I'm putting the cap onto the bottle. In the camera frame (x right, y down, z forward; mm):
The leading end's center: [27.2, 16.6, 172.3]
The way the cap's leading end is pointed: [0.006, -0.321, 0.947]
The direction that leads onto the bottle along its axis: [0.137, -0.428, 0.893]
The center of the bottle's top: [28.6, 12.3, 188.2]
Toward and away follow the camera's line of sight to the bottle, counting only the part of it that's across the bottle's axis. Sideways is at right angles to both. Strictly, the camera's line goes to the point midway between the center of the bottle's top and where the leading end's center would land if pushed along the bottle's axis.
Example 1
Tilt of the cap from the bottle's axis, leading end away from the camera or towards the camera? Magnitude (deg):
Away, 6°

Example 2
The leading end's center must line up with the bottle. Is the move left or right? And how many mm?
Left, 1.0 mm

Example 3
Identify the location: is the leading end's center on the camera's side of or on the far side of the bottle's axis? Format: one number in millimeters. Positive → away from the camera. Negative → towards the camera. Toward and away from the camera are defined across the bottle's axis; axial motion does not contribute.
-2.9

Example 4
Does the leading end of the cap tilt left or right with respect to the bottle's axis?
Left
